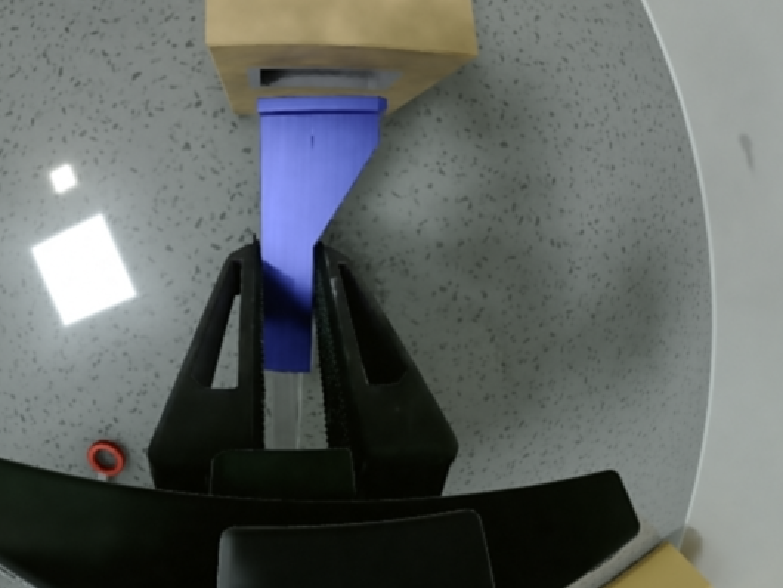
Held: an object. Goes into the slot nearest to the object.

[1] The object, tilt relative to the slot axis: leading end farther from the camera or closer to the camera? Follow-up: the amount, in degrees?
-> 0°

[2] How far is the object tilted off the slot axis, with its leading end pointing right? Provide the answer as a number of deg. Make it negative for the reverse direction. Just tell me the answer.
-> 0

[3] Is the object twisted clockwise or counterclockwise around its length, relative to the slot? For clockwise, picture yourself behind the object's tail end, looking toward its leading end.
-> Counterclockwise

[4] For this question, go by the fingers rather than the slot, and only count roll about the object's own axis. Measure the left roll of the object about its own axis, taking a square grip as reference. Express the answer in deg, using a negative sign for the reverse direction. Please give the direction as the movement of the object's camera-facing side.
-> 11
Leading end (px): (323, 102)
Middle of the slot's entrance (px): (323, 78)
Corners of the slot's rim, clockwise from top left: (259, 69), (392, 72), (376, 88), (260, 86)
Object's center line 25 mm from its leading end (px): (324, 194)
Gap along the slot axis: 6.7 mm
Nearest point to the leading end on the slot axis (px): (324, 102)
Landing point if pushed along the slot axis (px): (322, 78)
